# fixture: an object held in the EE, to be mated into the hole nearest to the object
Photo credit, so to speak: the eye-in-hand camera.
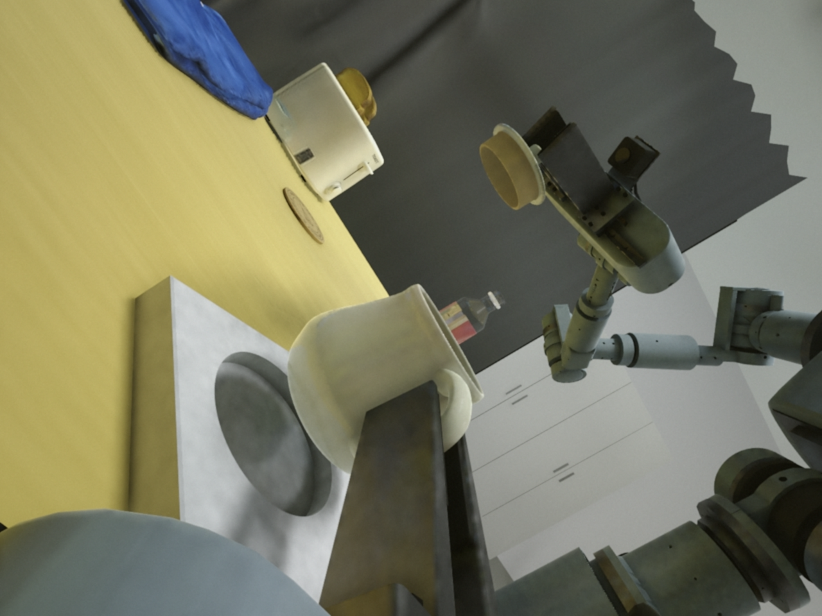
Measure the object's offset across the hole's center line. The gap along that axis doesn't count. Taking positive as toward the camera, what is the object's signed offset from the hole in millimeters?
-12 mm
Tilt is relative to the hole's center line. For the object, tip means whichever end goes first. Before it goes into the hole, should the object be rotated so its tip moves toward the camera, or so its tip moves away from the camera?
It should be rotated so its tip moves toward the camera.
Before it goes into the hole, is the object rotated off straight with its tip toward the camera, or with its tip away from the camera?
It's rotated with its tip away from the camera.
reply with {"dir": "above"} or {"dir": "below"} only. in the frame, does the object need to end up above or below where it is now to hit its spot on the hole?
{"dir": "above"}
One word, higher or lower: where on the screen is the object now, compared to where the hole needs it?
lower
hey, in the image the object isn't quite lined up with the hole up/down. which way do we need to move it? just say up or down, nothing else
up
